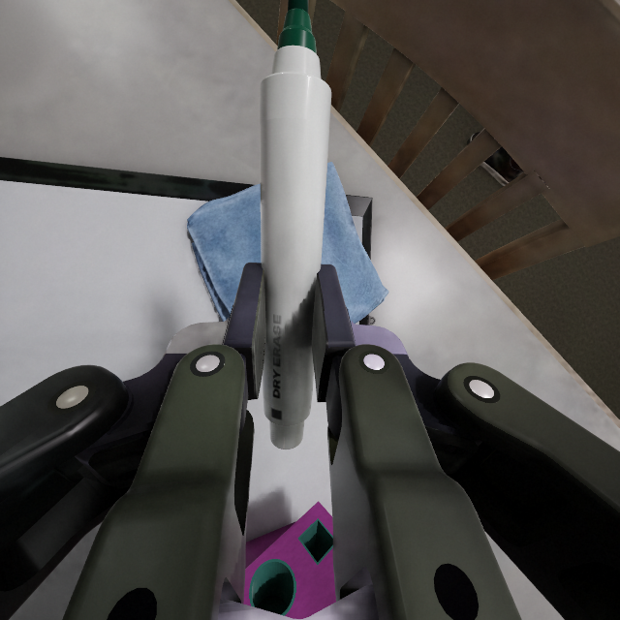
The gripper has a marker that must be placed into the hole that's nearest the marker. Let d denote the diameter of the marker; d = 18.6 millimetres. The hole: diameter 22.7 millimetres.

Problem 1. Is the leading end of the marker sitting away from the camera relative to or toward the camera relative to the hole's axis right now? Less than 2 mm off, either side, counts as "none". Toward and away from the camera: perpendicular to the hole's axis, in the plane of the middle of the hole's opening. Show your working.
Leading end at (286, 437), hole at (273, 587)
Gap along the axis ≈ 107.7 mm
Pushed straight in, it lands at (277, 588)
Its miss has a component of 1.4 px toward the camera
Scale that way ≈ 2.47 px/mm
Offset = 1.4 / 2.47 = 0.6 mm
Answer: none
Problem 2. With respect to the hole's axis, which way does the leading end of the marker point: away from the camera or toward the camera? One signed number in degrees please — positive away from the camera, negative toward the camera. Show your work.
If it were straight, the marker would be seen about 44° from end-on
It's seen about 45° from end-on
Its back end leans 45 - 44 = 1° away from the camera, so its leading end points toward the camera
Answer: -1
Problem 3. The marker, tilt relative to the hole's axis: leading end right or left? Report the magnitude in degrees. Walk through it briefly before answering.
Leading end at (286, 437)
50 mm back along its center line: (289, 321)
If it were straight, that would be at (293, 323)
The difference has a component of 3.5 px left
At about 2.97 px/mm, that's 3.5 / 2.97 = 1.2 mm
Its back end leans asin(1.2 / 50) = 1° that way, so its leading end points right
Answer: Right, 1 deg
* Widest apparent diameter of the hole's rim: 57 px
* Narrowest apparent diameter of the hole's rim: 42 px
